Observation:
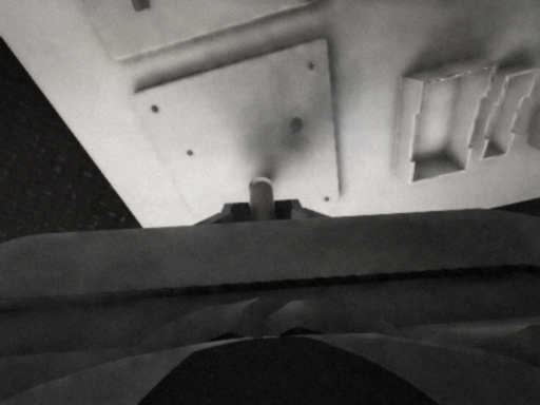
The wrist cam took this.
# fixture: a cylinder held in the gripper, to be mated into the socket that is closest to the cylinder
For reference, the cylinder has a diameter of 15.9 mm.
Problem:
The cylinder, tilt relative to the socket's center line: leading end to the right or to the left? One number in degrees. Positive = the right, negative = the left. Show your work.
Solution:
Leading end at [261, 190]
30 mm back along its center line: [262, 219]
If it were straight, that would be at [263, 217]
The difference has a component of 0.7 px to the left
At about 1.71 px/mm, that's 0.7 / 1.71 = 0.4 mm
Its rear end leans asin(0.4 / 30) = 1° that way, so its leading end points to the right
So: 1
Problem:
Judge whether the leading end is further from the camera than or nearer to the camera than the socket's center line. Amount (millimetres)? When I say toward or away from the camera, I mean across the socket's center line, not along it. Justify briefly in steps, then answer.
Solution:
Leading end at [261, 190], socket at [260, 187]
Gap along the axis ≈ 6.7 mm
Pushed straight in, it lands at [260, 185]
Its miss has a component of 1.9 px nearer to the camera
Scale that way ≈ 1.2 px/mm
Offset = 1.9 / 1.2 = 1.6 mm
So: nearer, 1.6 mm
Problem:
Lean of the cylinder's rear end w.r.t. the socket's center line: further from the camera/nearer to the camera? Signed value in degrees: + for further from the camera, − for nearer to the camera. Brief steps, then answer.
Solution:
If it were straight, the cylinder would be seen about 32° from end-on
It's seen about 34° from end-on
Its rear end leans 34 - 32 = 2° further from the camera, so its leading end points nearer to the camera
So: 2
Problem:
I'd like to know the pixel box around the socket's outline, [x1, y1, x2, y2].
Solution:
[249, 177, 272, 197]
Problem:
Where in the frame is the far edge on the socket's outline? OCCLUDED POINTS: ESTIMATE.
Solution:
[261, 197]
